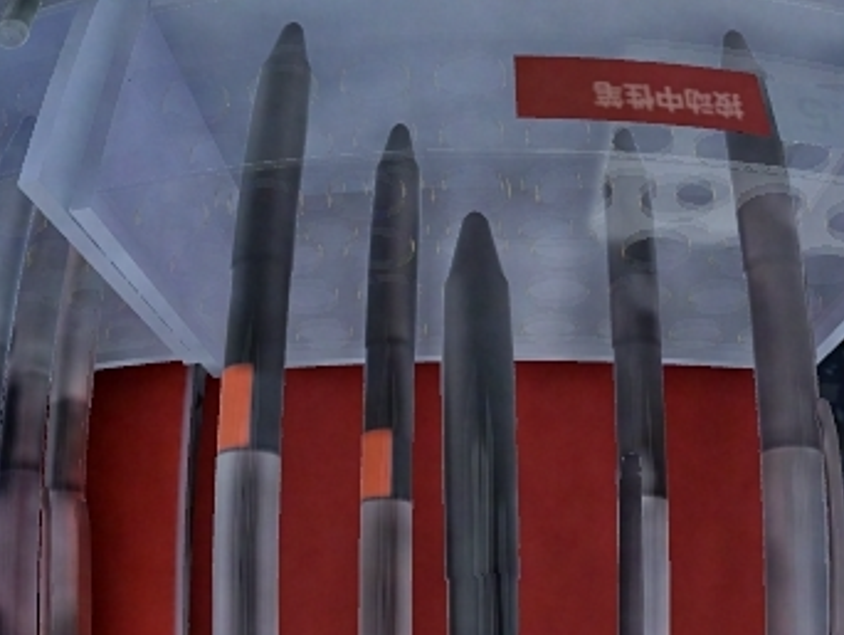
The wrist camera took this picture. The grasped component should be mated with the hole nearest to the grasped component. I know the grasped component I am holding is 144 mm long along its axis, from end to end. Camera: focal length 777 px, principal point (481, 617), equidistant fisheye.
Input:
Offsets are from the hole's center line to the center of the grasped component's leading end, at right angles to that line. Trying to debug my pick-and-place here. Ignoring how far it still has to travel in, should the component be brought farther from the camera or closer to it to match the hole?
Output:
Farther
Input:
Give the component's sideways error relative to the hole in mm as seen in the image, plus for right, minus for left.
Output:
+1 mm
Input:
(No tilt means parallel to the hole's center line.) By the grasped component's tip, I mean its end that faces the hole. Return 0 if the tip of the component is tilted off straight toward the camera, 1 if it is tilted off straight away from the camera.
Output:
0
